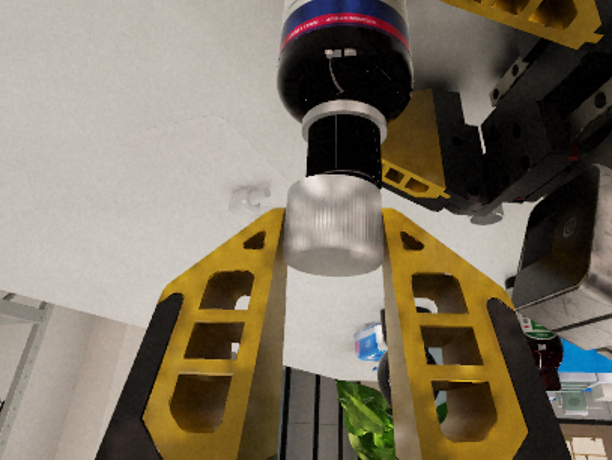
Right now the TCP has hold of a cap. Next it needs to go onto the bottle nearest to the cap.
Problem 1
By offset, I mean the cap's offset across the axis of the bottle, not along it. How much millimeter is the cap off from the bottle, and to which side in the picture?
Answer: 2.8 mm to the left
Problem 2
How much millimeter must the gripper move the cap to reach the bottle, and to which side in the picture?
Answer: 2.8 mm to the right
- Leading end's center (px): (334, 195)
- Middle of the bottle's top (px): (343, 185)
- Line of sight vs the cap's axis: 66°
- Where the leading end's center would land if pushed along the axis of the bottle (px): (334, 181)
